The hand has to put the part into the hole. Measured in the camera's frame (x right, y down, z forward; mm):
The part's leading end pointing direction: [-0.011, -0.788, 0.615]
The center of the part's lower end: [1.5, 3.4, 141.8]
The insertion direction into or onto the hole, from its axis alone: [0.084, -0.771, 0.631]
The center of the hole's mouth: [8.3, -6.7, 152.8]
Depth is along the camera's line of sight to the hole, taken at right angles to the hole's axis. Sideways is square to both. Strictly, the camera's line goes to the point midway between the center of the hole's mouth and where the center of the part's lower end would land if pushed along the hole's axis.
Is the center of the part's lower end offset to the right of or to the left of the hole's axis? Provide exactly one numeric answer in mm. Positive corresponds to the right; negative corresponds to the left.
-5.6
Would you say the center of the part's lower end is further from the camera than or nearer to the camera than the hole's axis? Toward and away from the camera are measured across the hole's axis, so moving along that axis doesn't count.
nearer
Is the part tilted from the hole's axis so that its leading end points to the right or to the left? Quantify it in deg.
5 deg left
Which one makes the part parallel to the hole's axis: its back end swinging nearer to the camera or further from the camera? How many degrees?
1 deg nearer
